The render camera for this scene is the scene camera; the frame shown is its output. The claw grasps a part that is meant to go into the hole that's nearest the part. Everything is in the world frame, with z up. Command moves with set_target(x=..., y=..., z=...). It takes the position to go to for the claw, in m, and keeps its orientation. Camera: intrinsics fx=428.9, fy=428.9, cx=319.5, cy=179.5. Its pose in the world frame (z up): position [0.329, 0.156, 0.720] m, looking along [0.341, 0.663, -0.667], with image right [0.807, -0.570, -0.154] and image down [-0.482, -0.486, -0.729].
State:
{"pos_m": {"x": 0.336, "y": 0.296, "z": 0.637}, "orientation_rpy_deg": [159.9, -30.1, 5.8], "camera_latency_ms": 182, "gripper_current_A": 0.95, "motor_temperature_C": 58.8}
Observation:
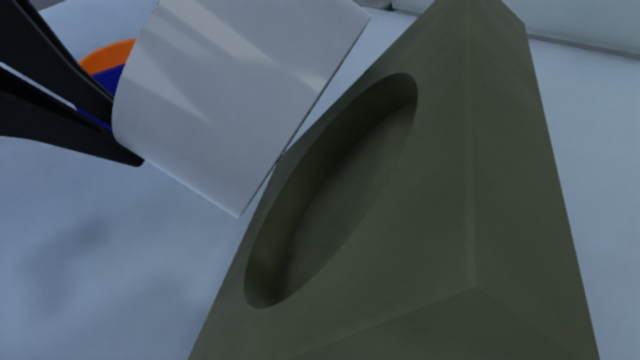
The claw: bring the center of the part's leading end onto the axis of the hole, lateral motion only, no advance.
set_target(x=0.318, y=0.276, z=0.640)
